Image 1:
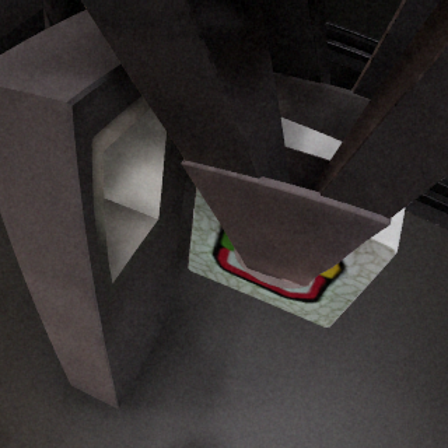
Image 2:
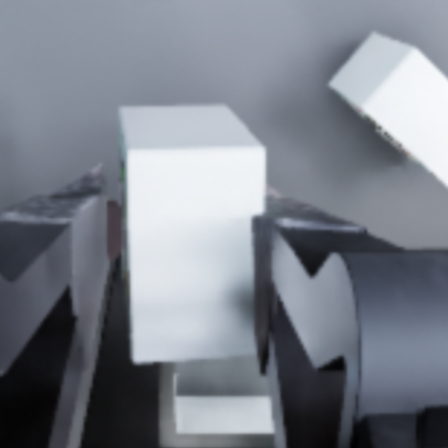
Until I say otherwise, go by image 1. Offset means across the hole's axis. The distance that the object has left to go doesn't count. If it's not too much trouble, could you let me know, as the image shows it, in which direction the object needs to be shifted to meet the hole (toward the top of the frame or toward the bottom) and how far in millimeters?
Toward the bottom of the frame, 6.0 mm

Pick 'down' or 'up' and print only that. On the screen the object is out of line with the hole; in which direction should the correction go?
down

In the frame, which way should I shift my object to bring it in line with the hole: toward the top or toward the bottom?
bottom

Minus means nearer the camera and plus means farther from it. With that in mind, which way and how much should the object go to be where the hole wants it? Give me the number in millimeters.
-8.5 mm

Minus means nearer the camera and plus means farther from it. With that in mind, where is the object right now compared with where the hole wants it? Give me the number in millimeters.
+8.5 mm
